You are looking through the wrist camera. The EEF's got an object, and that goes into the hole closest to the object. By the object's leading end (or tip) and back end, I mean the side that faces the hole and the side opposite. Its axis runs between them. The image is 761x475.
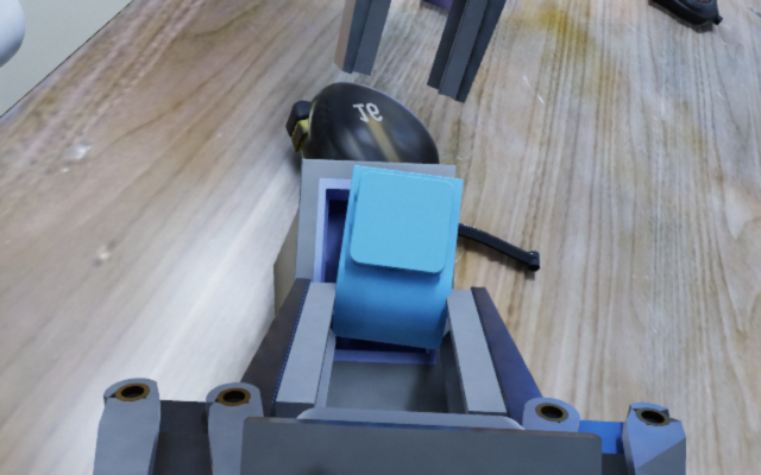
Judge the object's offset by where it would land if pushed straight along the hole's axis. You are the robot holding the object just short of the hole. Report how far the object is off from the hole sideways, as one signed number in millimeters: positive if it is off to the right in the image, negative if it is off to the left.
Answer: +5.9 mm
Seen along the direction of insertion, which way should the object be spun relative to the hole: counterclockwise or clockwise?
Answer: It should be spun counterclockwise.
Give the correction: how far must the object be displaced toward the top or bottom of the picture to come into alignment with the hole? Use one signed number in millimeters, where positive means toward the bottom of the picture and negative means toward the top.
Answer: +1.1 mm
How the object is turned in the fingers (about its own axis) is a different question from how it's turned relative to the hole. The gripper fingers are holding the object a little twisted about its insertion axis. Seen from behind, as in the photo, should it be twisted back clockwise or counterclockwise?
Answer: Counterclockwise
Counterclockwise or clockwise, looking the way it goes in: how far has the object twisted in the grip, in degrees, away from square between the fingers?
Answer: clockwise, 5 degrees
